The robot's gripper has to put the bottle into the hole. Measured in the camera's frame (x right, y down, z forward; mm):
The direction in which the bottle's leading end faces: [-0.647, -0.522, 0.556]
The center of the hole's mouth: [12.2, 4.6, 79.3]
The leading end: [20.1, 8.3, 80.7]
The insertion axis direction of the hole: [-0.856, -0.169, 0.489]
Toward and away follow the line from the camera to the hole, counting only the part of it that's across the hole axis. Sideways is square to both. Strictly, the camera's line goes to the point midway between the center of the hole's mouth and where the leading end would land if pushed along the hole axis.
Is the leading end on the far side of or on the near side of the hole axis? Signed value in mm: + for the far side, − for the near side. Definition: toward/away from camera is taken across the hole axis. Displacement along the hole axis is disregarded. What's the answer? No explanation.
5.4
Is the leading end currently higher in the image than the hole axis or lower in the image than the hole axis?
lower
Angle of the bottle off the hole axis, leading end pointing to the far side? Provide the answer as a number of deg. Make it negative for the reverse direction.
7
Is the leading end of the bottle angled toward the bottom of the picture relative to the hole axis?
no
